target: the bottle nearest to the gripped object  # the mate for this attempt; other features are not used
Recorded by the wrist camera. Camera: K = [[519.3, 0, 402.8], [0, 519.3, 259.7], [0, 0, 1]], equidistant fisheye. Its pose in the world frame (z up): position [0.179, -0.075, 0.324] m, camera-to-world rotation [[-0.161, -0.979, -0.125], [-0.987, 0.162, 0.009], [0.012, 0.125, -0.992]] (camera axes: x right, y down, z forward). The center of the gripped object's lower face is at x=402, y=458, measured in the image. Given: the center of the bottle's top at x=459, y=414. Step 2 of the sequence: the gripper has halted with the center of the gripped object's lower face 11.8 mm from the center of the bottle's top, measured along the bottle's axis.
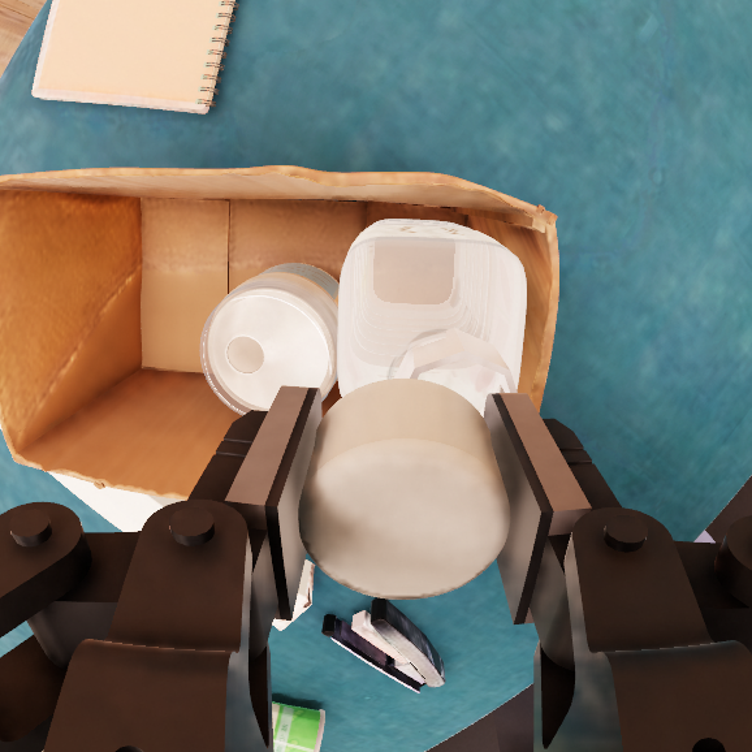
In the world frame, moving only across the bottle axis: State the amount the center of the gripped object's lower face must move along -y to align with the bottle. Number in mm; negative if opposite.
11.7

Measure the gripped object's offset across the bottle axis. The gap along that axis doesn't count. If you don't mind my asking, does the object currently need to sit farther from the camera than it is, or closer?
closer

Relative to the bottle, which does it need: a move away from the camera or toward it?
toward

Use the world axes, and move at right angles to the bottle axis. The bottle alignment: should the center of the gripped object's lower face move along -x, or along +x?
+x

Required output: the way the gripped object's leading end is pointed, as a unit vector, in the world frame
[0.08, -0.01, -1.00]

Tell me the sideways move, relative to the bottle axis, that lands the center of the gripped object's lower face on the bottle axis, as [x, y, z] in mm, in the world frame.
[1.4, -11.7, 0.0]

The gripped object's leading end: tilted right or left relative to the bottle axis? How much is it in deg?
Right, 1°

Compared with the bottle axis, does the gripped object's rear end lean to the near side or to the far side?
Far side

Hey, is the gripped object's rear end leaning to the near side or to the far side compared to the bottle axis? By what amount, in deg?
Far side, 4°
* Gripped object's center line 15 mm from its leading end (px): x=403, y=510
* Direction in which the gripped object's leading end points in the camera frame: [-0.01, -0.20, 0.98]
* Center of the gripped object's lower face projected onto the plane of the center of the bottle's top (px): x=402, y=430
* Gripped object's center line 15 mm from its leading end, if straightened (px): x=403, y=504
